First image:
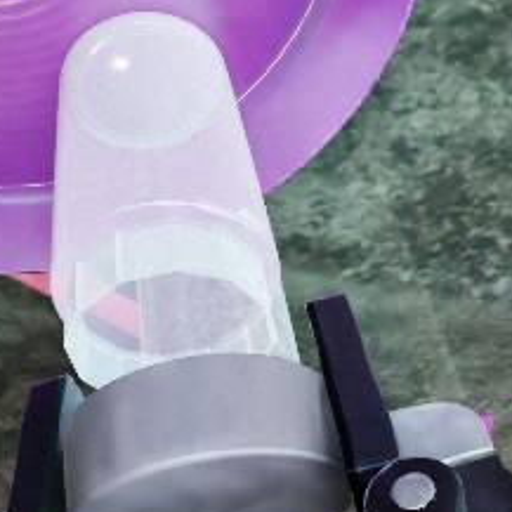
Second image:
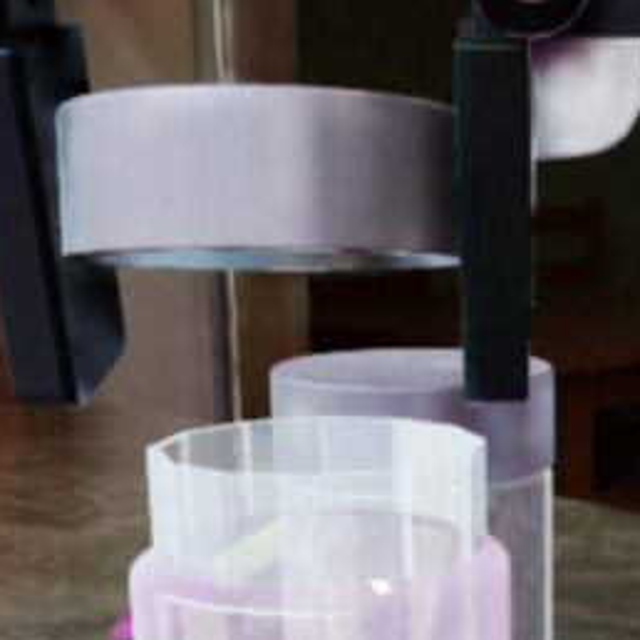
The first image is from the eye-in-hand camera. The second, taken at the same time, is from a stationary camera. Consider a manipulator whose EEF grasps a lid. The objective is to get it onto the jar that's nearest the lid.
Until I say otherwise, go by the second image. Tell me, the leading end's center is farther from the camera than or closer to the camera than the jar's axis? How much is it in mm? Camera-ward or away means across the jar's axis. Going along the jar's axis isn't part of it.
closer, 1 mm
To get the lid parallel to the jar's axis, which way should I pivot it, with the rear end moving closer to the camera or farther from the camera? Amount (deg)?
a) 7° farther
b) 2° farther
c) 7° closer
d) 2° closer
c
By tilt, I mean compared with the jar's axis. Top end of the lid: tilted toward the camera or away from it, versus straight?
Away
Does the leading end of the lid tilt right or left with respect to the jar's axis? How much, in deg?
left, 1°
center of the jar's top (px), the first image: (172, 343)
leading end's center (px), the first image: (201, 430)
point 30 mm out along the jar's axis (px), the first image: (187, 495)
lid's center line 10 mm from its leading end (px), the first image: (210, 489)
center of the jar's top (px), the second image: (319, 443)
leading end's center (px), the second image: (275, 261)
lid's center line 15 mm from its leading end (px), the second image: (270, 116)
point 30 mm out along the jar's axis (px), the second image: (307, 165)
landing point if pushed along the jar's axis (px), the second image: (284, 445)
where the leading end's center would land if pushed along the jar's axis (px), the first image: (189, 332)
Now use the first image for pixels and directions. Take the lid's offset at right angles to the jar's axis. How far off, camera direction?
2 mm too close to the camera.
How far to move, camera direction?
2 mm away from the camera.
